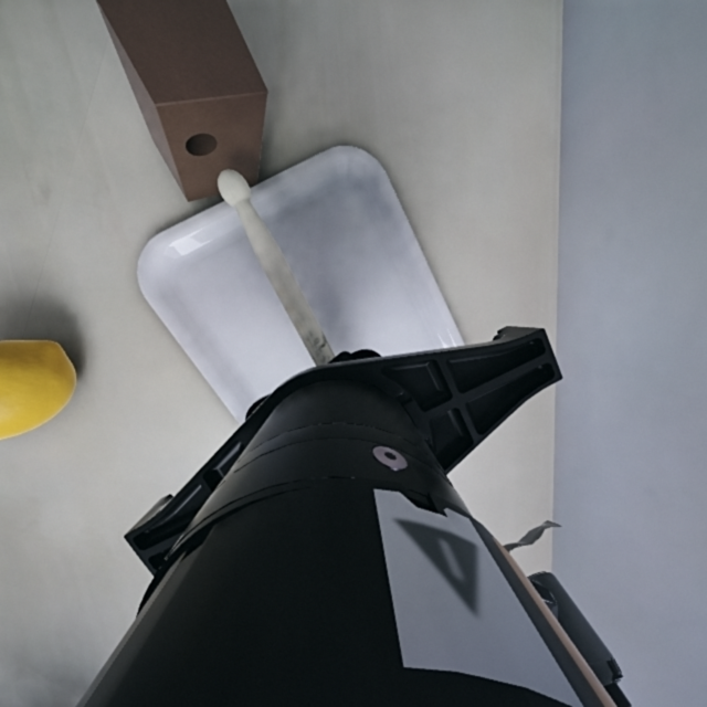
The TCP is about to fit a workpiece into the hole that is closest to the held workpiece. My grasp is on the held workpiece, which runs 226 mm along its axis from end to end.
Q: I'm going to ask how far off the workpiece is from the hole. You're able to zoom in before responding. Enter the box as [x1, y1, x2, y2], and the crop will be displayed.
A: [120, 110, 300, 290]
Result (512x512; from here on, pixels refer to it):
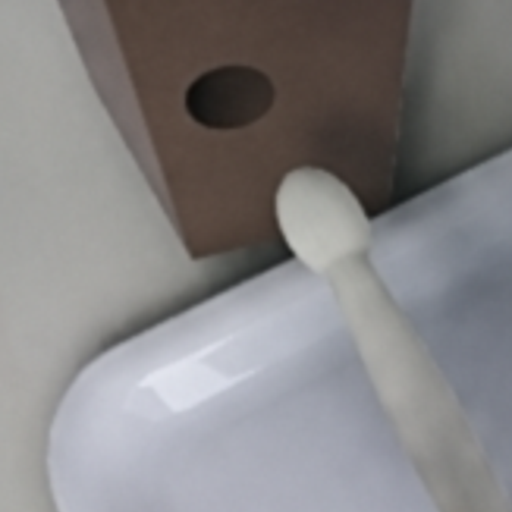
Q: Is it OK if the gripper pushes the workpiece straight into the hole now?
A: No. Swing the workpiece's rear end 4° to the near side, pivoting on its leading end. Shift the workpiece 4 mm left. Then push it straight in.
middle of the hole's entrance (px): (231, 98)
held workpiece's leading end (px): (297, 173)
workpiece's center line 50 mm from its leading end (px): (434, 431)
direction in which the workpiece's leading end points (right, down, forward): [-0.42, -0.86, -0.27]
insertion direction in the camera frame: [-0.43, -0.88, -0.21]
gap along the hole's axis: 15 mm
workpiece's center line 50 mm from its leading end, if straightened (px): (431, 428)
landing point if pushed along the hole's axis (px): (253, 89)
